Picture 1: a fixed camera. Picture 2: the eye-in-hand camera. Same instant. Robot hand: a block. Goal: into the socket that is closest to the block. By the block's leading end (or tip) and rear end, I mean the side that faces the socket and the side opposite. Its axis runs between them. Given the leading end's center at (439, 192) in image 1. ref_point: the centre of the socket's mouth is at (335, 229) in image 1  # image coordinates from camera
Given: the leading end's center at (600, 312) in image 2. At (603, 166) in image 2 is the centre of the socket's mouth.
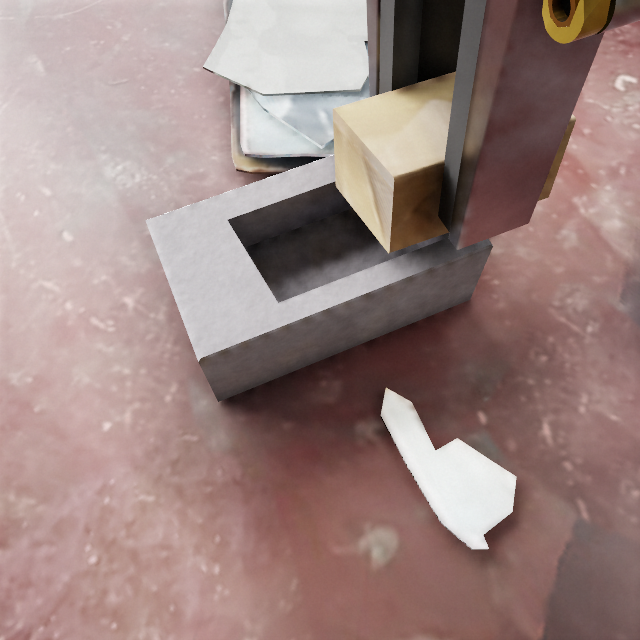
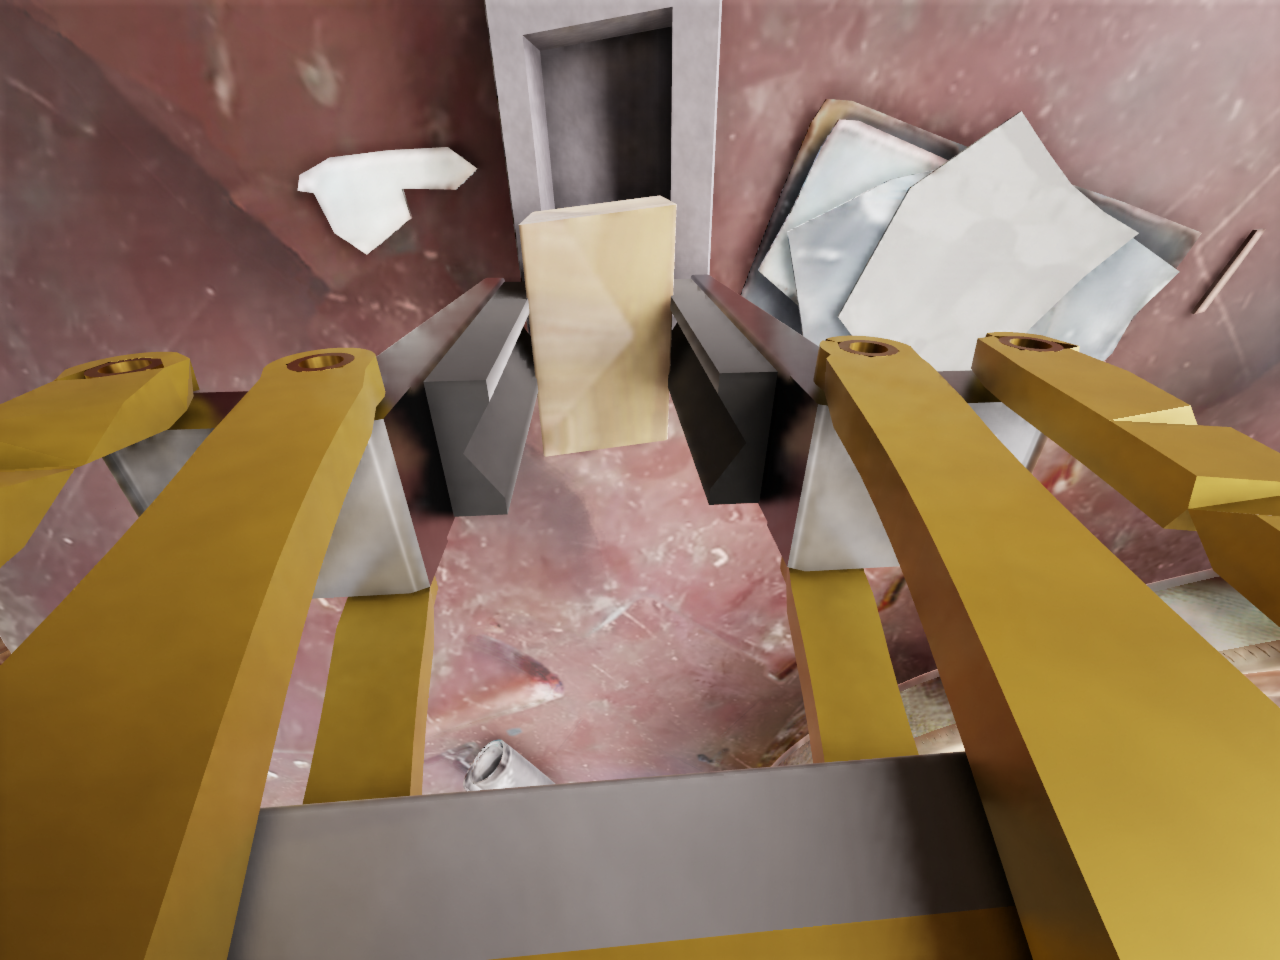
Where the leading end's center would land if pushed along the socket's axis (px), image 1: (438, 198)
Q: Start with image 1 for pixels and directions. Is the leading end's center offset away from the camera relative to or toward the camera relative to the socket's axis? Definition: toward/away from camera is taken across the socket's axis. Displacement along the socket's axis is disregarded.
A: Away
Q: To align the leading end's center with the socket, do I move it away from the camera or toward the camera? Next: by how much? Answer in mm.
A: Toward, 15.5 mm
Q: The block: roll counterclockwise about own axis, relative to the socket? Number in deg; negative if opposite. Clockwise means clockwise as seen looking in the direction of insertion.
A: -1
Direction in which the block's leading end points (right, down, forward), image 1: [0.05, 0.55, 0.83]
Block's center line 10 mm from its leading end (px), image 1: (443, 166)
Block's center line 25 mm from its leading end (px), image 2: (602, 340)
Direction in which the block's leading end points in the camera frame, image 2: [-0.08, -0.53, 0.85]
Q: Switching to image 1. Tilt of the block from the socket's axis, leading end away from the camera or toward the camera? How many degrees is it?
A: Toward, 7 degrees
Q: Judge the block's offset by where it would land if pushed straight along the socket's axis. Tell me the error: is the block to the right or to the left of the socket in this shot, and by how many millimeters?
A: To the right, 28.6 millimeters
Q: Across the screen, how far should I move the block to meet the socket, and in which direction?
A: 28.6 mm to the left
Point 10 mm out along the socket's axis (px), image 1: (335, 208)
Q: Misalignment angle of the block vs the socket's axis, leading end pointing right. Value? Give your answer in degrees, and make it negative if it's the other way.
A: +3
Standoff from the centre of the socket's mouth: 2.7 mm
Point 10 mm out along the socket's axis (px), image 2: (598, 166)
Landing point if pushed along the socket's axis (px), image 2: (601, 309)
